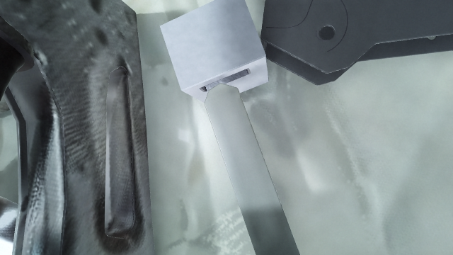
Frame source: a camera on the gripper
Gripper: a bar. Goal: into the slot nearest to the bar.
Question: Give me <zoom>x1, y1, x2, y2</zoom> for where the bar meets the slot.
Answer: <zoom>140, 20, 310, 190</zoom>
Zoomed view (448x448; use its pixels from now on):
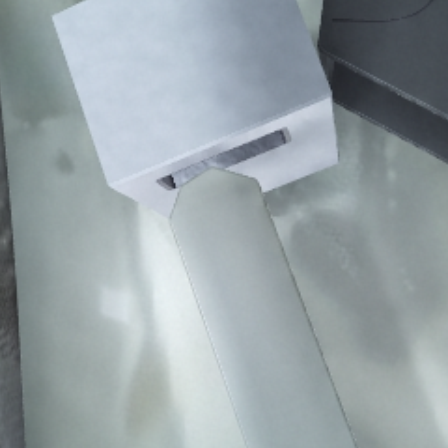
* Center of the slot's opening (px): (224, 160)
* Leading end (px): (201, 172)
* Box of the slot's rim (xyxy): [159, 128, 287, 189]
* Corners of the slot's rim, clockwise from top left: (159, 179), (281, 128), (287, 142), (173, 189)
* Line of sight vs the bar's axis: 71.5°
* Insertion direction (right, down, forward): [-0.33, -0.94, 0.12]
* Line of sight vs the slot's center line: 73.0°
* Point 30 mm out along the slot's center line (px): (288, 337)
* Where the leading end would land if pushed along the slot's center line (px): (197, 162)
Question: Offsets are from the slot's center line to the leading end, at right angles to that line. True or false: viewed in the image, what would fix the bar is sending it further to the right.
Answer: True
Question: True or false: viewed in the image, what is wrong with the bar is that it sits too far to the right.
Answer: False
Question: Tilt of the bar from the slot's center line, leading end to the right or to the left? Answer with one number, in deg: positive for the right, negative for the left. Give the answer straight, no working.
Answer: 0.2
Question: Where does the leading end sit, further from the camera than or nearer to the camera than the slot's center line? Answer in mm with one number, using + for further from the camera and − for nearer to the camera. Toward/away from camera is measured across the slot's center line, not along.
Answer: -3.9
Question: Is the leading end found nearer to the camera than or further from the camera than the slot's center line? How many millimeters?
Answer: Nearer, 3.9 mm
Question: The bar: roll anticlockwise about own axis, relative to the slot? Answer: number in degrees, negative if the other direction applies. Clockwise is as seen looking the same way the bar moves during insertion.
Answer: -0.9
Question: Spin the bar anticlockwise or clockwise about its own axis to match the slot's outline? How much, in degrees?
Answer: Anticlockwise, 0.9°
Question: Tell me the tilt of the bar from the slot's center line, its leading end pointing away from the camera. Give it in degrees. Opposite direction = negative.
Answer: 1.7
